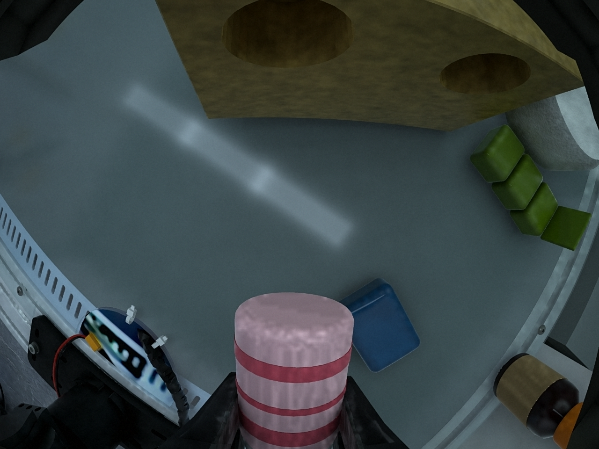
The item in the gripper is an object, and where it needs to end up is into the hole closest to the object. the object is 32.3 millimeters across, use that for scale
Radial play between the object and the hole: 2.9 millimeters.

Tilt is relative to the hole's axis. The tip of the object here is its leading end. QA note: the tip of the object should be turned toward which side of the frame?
Left

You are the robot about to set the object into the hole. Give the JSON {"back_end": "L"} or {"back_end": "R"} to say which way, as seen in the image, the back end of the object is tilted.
{"back_end": "L"}

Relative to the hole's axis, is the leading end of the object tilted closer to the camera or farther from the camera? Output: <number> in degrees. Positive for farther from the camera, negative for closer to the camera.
-1.0

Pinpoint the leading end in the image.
(295, 307)

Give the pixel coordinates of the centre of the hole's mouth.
(288, 38)

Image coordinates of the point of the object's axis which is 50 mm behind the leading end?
(288, 438)

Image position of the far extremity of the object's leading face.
(294, 290)

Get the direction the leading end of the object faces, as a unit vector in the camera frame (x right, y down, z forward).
[0.05, -1.00, -0.07]

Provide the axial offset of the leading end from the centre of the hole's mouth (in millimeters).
75.7 mm
